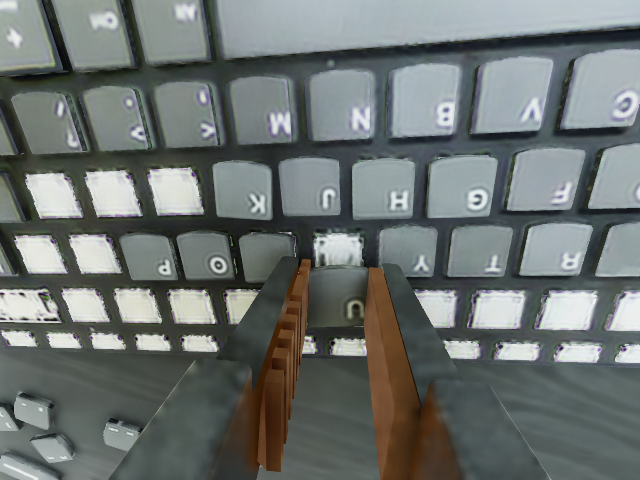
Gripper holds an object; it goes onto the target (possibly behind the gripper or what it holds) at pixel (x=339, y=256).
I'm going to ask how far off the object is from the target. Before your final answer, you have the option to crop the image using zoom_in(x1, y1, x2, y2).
zoom_in(260, 200, 410, 350)
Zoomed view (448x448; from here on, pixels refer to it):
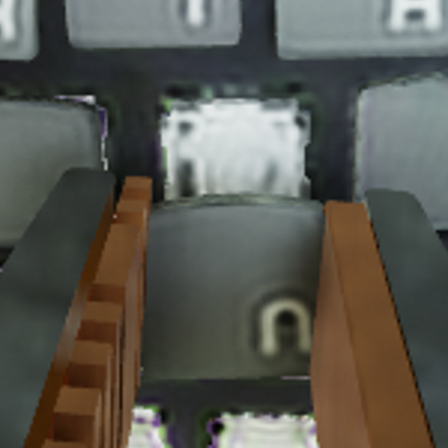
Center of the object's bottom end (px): [232, 282]
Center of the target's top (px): [236, 169]
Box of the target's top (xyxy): [158, 102, 310, 232]
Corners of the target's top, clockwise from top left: [158, 105], [309, 102], [310, 231], [167, 232]
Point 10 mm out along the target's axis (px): [231, 220]
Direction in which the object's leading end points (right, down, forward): [0.07, -0.28, 0.96]
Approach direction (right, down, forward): [0.09, -0.37, 0.92]
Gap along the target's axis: 15.0 mm
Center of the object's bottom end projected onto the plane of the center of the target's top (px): [238, 197]

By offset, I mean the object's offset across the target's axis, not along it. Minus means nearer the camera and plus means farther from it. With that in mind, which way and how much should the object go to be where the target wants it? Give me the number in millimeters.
-2.9 mm

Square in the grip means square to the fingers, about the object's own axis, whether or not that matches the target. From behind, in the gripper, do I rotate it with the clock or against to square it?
with

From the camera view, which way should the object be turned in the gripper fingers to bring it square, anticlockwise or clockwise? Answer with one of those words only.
clockwise

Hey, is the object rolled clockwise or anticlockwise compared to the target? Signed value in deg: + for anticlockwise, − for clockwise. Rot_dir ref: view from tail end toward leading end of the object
1

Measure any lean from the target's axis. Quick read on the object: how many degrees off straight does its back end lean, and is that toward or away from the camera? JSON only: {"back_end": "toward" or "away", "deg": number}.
{"back_end": "toward", "deg": 6}

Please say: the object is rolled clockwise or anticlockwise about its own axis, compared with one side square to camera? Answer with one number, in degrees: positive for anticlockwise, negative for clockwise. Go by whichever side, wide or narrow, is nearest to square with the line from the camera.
4

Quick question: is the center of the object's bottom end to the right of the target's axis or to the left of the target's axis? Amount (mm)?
0.4 mm right

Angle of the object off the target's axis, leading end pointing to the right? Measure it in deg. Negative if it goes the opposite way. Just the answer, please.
-1
